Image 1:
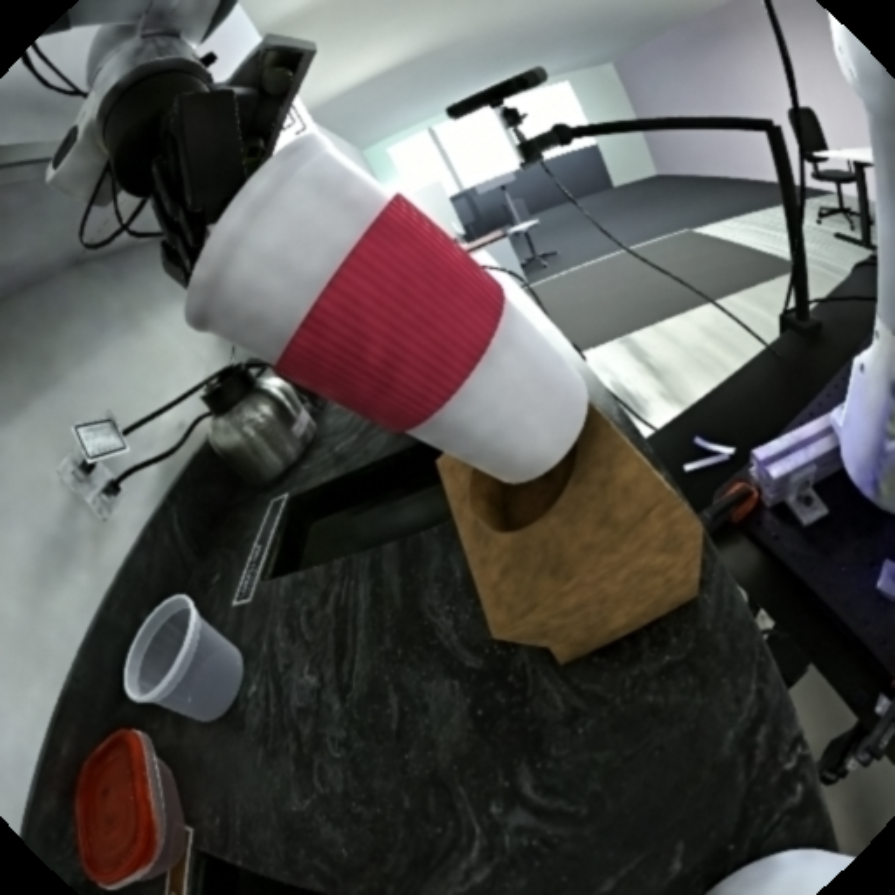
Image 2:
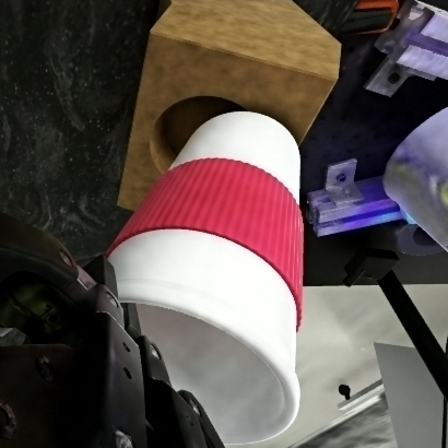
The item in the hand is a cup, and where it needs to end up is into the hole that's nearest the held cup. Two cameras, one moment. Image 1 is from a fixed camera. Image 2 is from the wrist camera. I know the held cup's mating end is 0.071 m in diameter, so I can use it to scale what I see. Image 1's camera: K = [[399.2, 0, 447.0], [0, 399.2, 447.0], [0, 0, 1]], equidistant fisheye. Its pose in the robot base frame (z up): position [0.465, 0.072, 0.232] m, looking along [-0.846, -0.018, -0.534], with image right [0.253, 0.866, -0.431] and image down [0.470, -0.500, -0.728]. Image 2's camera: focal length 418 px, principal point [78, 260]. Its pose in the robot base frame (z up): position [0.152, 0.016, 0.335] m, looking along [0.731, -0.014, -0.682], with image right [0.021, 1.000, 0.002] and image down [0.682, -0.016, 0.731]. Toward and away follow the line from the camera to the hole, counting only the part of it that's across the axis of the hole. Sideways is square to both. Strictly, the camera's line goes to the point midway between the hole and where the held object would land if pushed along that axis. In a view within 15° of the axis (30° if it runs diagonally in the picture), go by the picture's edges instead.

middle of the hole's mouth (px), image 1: [518, 465]
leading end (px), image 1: [535, 424]
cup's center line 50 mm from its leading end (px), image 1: [463, 370]
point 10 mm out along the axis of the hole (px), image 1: [506, 457]
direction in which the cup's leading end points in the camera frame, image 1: [0.76, 0.46, 0.46]
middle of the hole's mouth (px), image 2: [204, 150]
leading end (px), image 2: [238, 162]
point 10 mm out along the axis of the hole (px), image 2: [201, 159]
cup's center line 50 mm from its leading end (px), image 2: [222, 209]
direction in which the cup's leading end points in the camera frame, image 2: [0.42, -0.66, 0.63]
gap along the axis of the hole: 7.7 mm
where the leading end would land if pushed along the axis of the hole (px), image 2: [241, 155]
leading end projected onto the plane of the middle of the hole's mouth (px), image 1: [544, 431]
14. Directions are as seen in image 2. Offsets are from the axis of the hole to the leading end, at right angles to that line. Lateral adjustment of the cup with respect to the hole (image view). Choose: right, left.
Left
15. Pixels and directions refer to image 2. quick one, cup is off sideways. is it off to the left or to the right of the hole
to the right
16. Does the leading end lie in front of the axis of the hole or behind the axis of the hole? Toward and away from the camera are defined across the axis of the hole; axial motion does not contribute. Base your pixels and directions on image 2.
in front
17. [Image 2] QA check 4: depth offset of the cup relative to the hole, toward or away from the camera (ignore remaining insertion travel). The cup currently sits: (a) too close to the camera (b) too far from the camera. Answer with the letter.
a
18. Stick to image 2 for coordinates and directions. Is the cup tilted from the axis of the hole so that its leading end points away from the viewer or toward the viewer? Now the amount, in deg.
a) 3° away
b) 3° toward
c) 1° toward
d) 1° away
a
